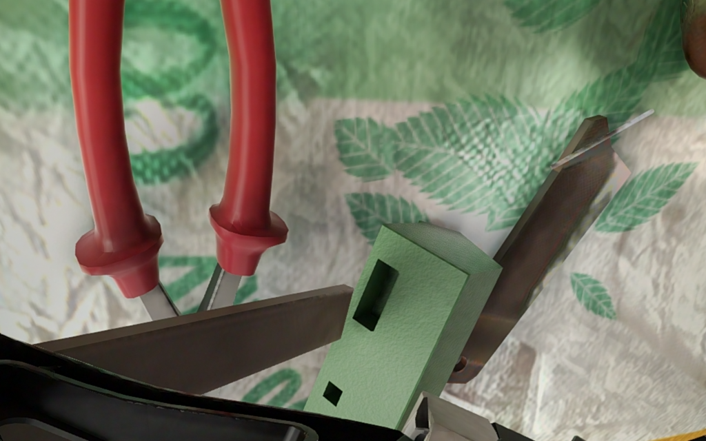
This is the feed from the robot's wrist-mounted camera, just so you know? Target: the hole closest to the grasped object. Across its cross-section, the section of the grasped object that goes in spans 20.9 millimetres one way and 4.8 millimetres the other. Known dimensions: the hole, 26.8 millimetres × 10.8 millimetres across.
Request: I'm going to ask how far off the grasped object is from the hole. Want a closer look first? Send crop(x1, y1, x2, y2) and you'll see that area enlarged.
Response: crop(200, 171, 470, 441)
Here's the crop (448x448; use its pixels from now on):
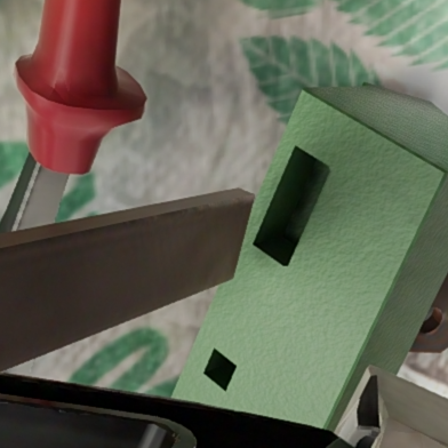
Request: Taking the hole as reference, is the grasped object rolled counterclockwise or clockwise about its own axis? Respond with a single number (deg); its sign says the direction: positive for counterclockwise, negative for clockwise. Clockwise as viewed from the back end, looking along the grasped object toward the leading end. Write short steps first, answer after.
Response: Across its leading end, its midline runs from [225, 276] to [248, 190]
Matched to the hole, that would run from [219, 273] to [254, 194]
So it's rolled about 10° counterclockwise
So: +10
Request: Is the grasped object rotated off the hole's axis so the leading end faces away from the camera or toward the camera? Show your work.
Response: Leading end at [236, 234]
50 mm back along its center line: [107, 273]
If it were straight, that would be at [82, 269]
The difference has a component of 21.7 px toward the camera
At about 4.03 px/mm, that's 21.7 / 4.03 = 5.4 mm
Its back end leans asin(5.4 / 50) = 6° that way, so its leading end points away from the camera
So: Away
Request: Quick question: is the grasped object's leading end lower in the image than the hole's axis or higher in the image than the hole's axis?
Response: Lower
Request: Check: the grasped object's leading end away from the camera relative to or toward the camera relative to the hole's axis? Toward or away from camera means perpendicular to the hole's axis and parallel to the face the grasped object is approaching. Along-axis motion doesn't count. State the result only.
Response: Away
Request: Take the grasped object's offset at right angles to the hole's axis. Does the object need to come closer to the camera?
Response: Yes.
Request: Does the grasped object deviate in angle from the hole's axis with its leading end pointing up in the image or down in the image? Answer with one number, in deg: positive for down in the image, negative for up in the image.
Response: -2
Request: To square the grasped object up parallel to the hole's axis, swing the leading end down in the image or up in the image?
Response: Down
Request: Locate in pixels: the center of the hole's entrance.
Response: [291, 207]
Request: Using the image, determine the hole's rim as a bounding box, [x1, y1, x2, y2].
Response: [252, 145, 331, 268]
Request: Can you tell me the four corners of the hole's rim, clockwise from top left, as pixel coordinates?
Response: [295, 145], [331, 167], [286, 268], [252, 244]
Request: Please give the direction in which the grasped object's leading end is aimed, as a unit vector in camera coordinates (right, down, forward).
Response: [0.46, -0.01, 0.89]
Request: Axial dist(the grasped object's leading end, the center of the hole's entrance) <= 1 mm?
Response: No
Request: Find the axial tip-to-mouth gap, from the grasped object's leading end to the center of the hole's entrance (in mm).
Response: 11.7 mm
